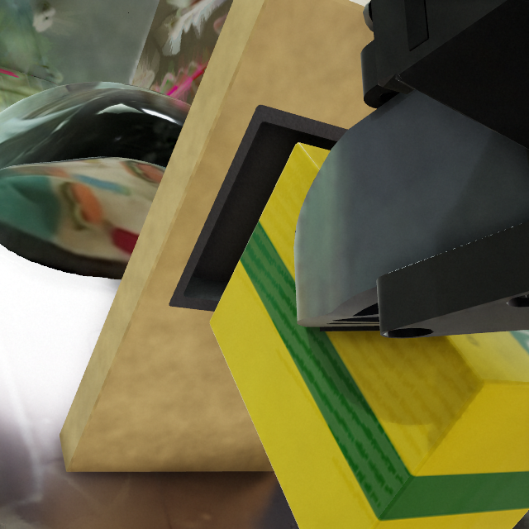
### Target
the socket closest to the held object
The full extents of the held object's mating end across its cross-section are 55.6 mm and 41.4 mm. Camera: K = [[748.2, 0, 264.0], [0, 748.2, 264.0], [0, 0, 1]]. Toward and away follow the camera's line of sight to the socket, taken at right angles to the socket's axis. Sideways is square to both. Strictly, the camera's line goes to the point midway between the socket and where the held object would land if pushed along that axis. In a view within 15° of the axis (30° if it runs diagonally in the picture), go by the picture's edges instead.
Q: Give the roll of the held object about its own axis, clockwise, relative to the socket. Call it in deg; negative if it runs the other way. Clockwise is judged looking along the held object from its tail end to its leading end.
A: 0
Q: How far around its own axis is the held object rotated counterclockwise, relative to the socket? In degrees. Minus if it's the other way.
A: 0
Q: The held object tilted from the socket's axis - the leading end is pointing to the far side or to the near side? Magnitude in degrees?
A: near side, 2°
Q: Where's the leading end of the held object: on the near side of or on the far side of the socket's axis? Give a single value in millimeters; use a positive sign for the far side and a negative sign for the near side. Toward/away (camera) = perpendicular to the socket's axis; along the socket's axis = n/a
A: -2.8
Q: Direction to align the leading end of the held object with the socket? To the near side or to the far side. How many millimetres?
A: far side, 2.8 mm
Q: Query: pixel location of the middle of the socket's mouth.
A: (286, 227)
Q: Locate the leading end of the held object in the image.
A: (316, 248)
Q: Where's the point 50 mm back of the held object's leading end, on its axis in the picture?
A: (411, 387)
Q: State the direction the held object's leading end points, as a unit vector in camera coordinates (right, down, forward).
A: [-0.36, -0.61, 0.71]
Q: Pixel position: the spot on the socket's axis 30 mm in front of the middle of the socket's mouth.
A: (329, 293)
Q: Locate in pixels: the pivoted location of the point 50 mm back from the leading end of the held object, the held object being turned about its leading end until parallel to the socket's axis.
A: (407, 384)
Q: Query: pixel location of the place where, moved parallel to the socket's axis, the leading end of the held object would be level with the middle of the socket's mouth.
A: (292, 213)
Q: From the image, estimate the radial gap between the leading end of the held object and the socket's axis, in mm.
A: 4.5 mm
